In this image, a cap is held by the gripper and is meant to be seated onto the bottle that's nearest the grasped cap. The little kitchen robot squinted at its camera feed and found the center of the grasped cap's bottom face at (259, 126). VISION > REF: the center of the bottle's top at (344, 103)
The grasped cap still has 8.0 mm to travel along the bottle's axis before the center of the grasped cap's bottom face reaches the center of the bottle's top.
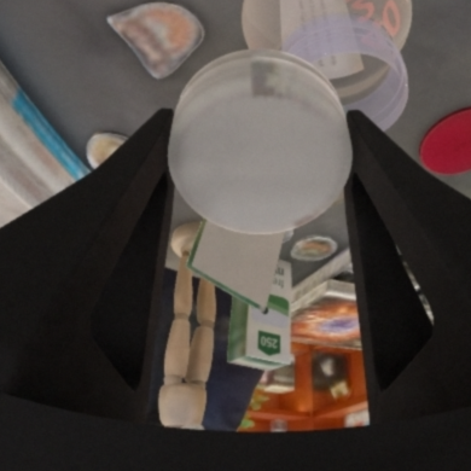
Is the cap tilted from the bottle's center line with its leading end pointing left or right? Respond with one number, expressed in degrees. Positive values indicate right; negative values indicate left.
-3.3
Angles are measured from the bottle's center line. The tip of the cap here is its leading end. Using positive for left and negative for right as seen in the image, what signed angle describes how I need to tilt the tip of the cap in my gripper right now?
-3.3°
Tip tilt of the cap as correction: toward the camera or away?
As correction, the tip should be tilted 17.5° toward the camera.
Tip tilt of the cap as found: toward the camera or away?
As found, the tip is tilted 17.5° away from the camera.
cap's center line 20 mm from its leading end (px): (260, 167)
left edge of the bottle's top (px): (278, 109)
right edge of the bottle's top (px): (409, 95)
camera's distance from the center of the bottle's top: 12.9 cm
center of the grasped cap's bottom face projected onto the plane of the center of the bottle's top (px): (259, 105)
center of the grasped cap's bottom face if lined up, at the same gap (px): (348, 123)
